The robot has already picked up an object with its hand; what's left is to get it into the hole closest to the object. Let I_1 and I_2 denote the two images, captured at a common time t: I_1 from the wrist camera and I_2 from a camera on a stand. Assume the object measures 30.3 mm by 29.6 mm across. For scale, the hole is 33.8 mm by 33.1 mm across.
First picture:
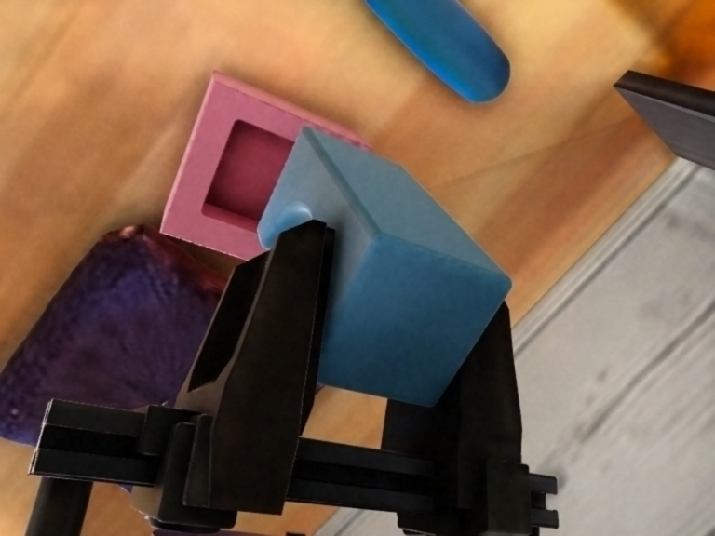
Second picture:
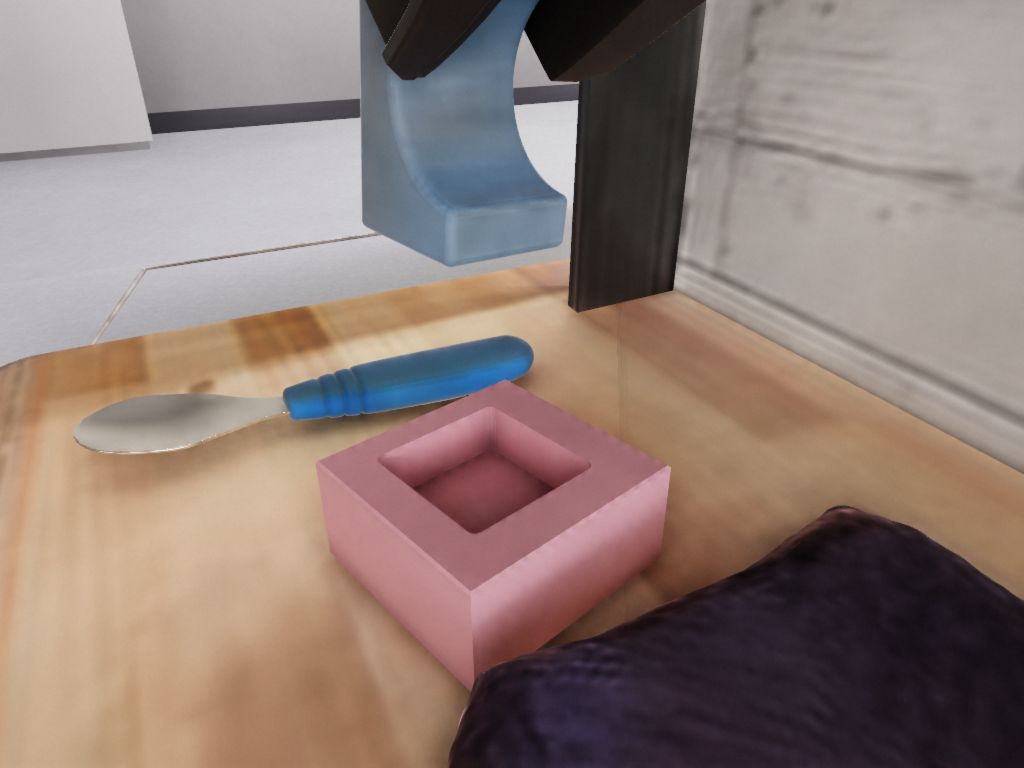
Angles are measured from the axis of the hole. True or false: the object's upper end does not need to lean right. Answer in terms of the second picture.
true

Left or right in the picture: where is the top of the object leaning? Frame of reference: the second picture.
Right

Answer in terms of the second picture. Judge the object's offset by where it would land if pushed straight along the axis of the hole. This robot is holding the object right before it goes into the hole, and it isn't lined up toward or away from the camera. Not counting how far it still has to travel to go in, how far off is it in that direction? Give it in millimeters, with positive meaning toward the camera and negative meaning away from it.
-16.7 mm

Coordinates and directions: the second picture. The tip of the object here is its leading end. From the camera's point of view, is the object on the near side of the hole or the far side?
The far side.

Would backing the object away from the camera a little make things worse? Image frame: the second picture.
Yes

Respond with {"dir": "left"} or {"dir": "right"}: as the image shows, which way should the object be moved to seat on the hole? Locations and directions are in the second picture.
{"dir": "right"}
